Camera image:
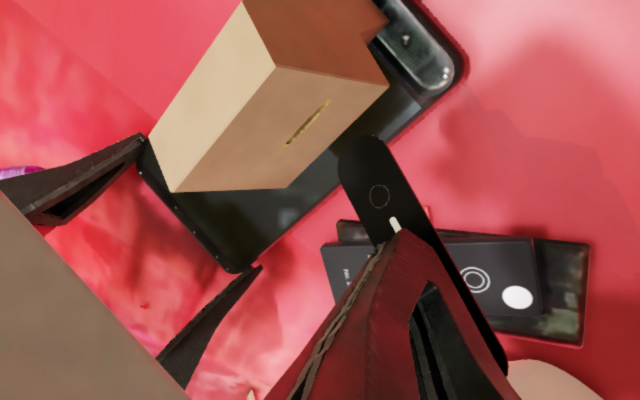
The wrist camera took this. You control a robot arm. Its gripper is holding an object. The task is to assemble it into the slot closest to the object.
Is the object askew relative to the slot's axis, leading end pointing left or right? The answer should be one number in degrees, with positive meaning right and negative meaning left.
0
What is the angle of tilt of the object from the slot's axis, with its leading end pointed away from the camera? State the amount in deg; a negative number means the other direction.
-1
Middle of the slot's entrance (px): [306, 124]
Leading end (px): [351, 142]
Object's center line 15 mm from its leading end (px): [376, 187]
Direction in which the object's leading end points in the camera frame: [-0.43, -0.85, 0.32]
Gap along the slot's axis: 11.2 mm
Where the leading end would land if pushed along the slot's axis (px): [333, 110]
